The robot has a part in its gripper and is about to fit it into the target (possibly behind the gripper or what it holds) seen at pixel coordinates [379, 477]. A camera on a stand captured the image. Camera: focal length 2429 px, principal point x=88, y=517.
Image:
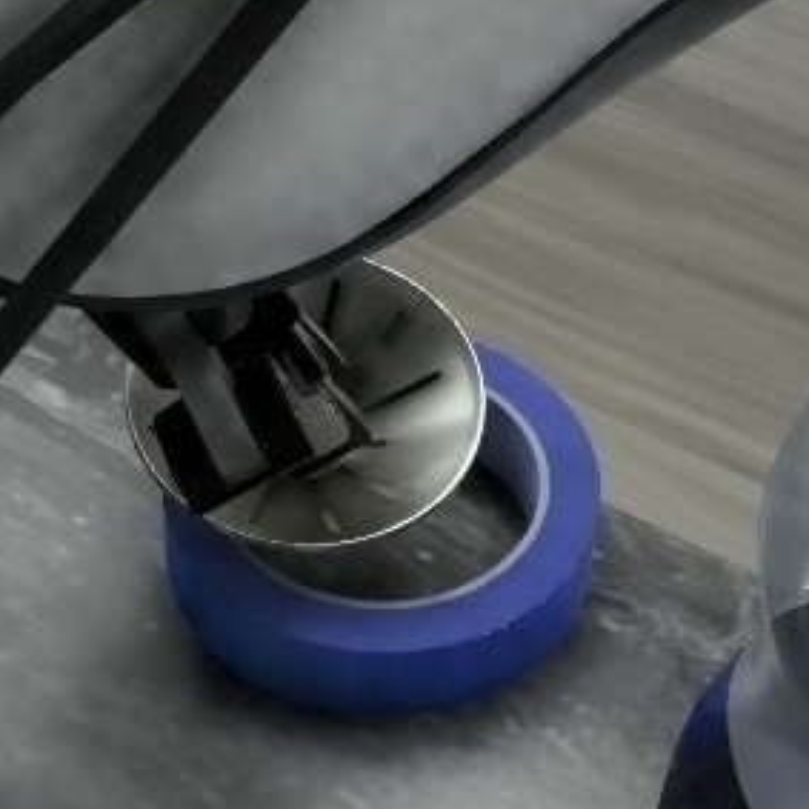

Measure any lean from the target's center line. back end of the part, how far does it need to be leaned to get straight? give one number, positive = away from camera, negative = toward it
+9.5°

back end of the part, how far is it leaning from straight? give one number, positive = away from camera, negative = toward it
-9.5°

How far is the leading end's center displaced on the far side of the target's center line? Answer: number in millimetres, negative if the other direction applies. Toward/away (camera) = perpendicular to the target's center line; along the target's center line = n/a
+6

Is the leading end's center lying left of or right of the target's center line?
left

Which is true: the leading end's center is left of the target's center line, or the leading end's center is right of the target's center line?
left
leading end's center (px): x=301, y=432
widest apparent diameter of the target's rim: 320 px
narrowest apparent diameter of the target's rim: 235 px
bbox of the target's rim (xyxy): [221, 364, 540, 600]
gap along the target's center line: 10 mm
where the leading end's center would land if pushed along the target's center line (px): x=301, y=459
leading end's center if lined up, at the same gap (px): x=380, y=451
